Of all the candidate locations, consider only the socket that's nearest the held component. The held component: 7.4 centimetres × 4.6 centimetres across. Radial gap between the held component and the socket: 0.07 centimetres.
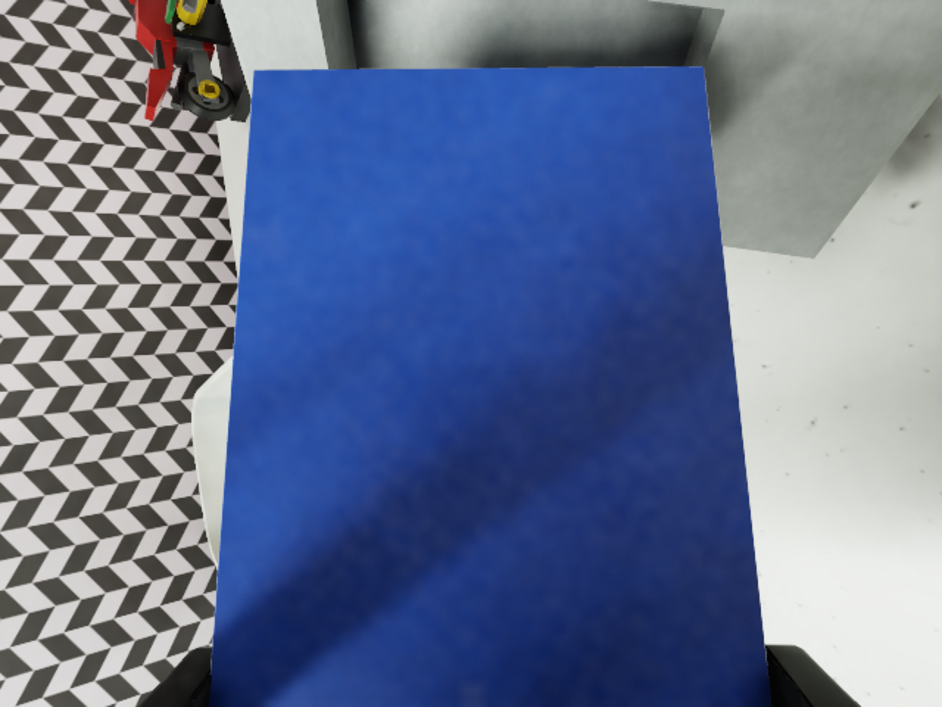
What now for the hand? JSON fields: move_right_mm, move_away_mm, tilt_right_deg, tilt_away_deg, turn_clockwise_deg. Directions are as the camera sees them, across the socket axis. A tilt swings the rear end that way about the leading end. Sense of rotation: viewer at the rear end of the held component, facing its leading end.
{"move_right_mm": 3.3, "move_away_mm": -0.3, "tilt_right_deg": -12, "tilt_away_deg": -18, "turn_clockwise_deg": 0}
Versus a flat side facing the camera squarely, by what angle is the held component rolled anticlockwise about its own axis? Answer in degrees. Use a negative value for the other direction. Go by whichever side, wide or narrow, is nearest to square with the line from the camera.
-1
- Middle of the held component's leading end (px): [477, 143]
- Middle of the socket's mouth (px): [503, 99]
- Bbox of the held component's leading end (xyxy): [252, 65, 704, 197]
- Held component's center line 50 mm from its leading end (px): [481, 391]
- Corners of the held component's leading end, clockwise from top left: [252, 68], [704, 65], [633, 194], [317, 197]
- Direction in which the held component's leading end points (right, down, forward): [-0.01, -0.98, 0.22]
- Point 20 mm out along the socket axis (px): [489, 164]
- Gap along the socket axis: 14.8 mm
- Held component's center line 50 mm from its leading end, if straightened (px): [428, 354]
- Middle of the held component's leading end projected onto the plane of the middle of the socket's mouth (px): [488, 96]
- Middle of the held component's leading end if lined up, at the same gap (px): [493, 146]
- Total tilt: 21°
